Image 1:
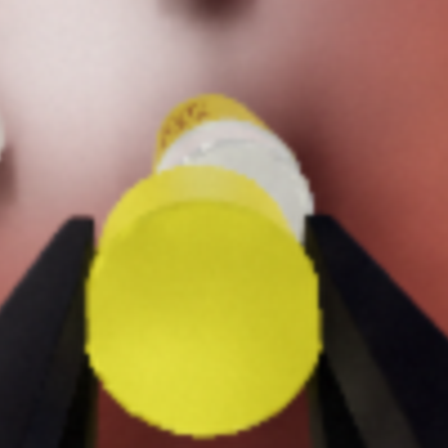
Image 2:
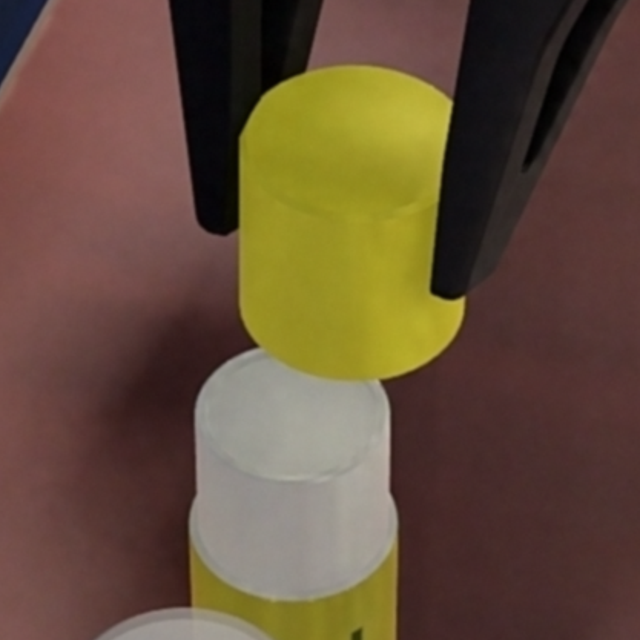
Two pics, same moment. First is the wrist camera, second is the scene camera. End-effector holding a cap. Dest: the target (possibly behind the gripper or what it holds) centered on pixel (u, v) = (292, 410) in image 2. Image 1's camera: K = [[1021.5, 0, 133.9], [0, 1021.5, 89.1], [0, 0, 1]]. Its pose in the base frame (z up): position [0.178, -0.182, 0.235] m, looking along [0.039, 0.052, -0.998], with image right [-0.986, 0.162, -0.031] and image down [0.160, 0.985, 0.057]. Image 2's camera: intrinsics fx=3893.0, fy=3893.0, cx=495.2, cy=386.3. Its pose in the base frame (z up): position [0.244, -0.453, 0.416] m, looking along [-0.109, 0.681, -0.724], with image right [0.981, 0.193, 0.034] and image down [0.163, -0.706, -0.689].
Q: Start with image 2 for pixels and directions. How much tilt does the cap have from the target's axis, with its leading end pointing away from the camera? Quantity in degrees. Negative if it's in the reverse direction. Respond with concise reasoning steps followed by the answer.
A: If it were straight, the cap would be seen about 45° from end-on
It's seen about 46° from end-on
Its rear end leans 46 - 45 = 1° farther from the camera, so its leading end points closer to the camera
So: -1

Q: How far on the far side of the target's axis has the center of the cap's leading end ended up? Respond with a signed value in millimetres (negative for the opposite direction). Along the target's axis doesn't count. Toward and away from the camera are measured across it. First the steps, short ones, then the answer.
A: Leading end at (351, 303), target at (292, 410)
Gap along the axis ≈ 17.5 mm
Pushed straight on, it lands at (350, 409)
Its miss has a component of 0.8 px farther from the camera
Scale that way ≈ 6.32 px/mm
Offset = 0.8 / 6.32 = 0.1 mm
So: 0.1

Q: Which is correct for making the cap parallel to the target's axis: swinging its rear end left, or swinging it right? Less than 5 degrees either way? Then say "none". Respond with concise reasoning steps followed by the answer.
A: Leading end at (351, 303)
20 mm back along its center line: (355, 170)
If it were straight, that would be at (353, 173)
The difference has a component of 2.3 px right
At about 9.23 px/mm, that's 2.3 / 9.23 = 0.2 mm
Its rear end leans asin(0.2 / 20) = 1° that way, so its leading end points left
So: none
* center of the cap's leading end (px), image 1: (197, 261)
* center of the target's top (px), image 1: (236, 216)
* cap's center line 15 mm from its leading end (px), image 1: (200, 294)
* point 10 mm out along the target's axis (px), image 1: (241, 229)
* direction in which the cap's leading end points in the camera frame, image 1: [0.04, -0.08, 1.00]
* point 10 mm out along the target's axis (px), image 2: (292, 350)
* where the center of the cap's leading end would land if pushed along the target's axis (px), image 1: (193, 234)

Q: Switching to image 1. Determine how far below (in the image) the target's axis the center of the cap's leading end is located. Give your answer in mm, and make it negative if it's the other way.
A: 2.6

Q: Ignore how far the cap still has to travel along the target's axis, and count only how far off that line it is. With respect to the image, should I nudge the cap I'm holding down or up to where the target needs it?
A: up

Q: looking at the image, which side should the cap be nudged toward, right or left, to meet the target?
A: right

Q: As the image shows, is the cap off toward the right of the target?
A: No
